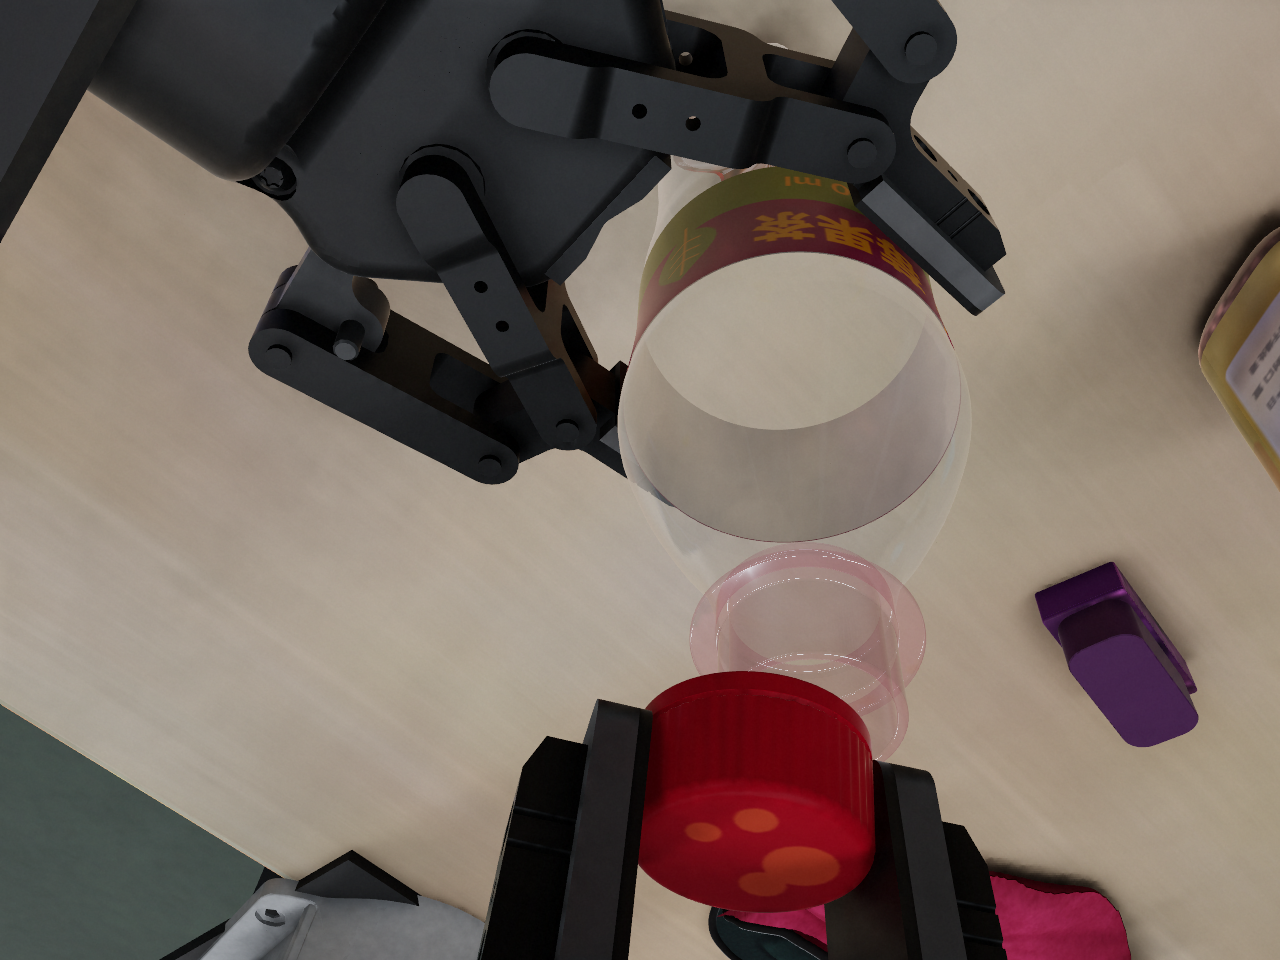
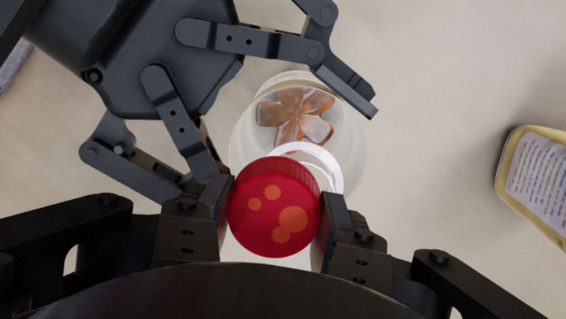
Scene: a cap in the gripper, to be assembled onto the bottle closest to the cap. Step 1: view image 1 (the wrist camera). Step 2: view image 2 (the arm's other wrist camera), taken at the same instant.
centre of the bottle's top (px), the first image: [811, 722]
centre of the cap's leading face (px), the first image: [752, 742]
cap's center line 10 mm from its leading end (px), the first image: [749, 813]
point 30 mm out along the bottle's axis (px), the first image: [821, 932]
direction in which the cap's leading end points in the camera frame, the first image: [0.11, -0.67, 0.73]
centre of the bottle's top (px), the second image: [299, 196]
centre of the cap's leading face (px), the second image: [276, 197]
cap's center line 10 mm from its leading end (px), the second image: [274, 210]
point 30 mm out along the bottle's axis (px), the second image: [298, 224]
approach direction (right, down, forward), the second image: [0.04, -0.20, 0.98]
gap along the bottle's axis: 5.3 mm
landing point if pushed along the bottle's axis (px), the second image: [276, 193]
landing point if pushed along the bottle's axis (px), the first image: [752, 711]
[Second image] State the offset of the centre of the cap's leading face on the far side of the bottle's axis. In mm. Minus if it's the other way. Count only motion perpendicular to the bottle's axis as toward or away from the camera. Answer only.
-0.1
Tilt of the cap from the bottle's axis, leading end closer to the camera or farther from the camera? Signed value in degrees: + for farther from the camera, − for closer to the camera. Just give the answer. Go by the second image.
-7
